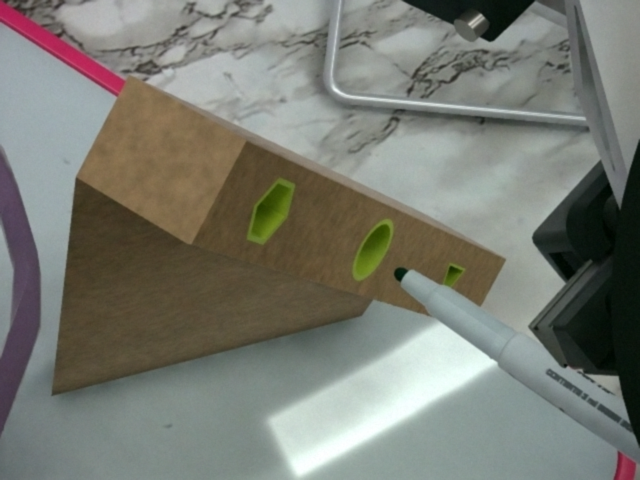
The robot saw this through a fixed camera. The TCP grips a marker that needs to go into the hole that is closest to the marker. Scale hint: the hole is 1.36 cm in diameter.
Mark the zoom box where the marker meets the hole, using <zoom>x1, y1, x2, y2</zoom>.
<zoom>350, 140, 560, 350</zoom>
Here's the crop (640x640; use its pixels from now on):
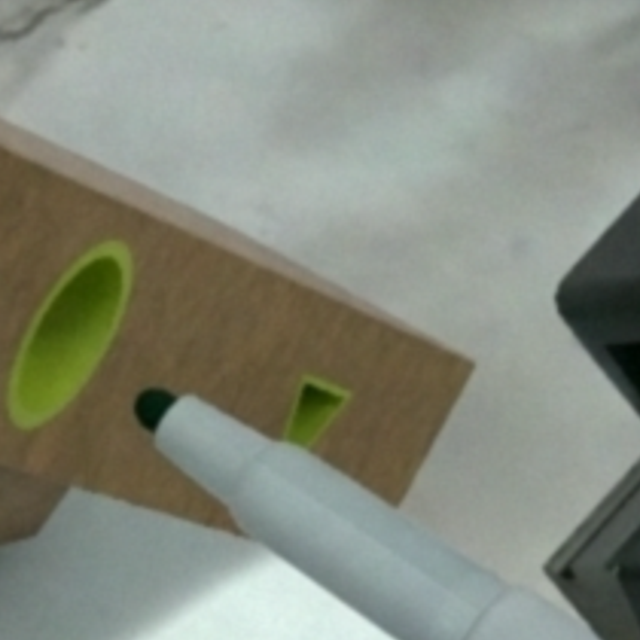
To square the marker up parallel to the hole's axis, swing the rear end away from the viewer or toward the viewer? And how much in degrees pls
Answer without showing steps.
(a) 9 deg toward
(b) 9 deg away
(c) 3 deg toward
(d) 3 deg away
d
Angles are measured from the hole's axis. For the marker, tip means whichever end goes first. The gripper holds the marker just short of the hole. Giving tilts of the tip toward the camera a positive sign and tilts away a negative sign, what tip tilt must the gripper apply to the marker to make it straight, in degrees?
+3°
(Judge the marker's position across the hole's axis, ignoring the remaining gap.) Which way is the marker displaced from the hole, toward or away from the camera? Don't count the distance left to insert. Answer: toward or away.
away
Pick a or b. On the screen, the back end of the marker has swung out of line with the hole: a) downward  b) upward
a
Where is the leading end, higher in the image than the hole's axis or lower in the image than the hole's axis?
Lower
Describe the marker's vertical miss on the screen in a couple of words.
Too far down
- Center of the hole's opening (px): [70, 335]
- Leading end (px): [138, 397]
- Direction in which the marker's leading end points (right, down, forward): [-0.74, -0.51, 0.44]
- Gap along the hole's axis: 4.6 mm
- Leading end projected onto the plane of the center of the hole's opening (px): [91, 370]
